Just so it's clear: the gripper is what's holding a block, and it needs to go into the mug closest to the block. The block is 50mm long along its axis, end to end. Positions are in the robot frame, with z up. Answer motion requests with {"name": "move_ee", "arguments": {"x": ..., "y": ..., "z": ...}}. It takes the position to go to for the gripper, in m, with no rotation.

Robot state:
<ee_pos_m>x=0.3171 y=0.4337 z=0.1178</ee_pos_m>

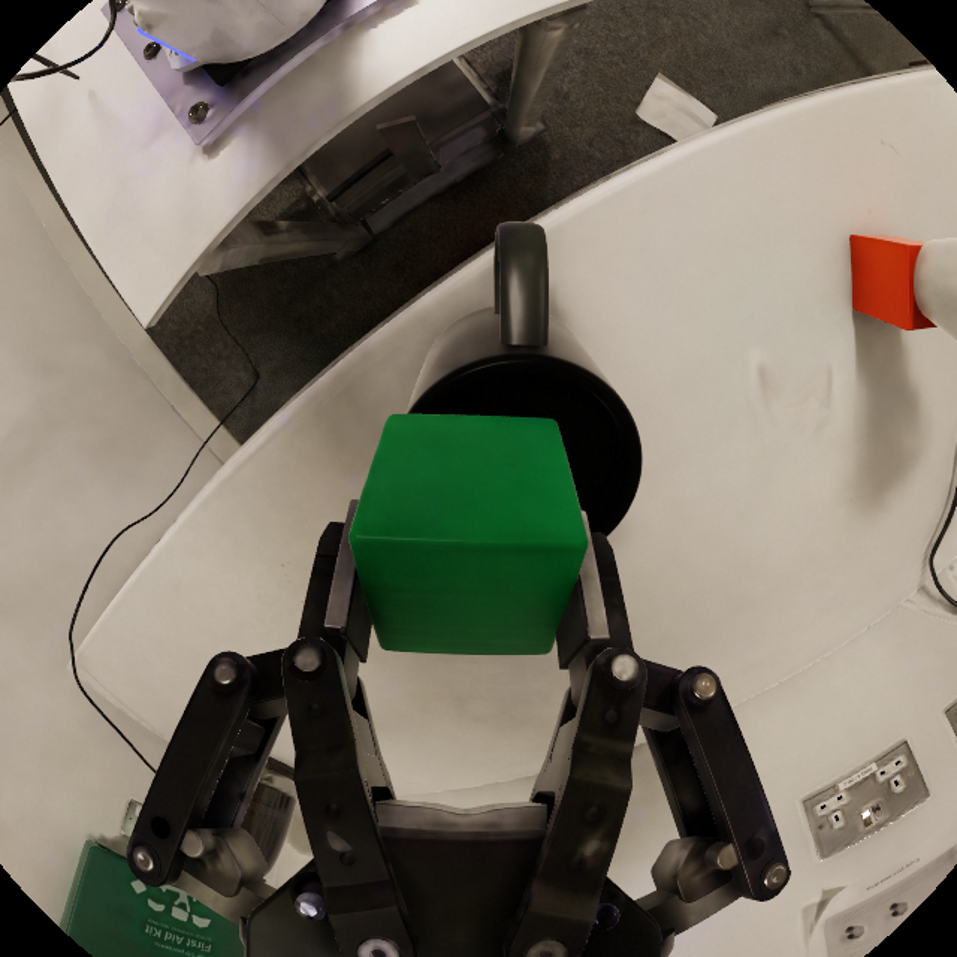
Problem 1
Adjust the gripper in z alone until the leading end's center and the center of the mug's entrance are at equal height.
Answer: {"name": "move_ee", "arguments": {"x": 0.3171, "y": 0.4337, "z": 0.1142}}

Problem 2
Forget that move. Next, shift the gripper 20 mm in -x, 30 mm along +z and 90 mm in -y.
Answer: {"name": "move_ee", "arguments": {"x": 0.2971, "y": 0.3437, "z": 0.1478}}
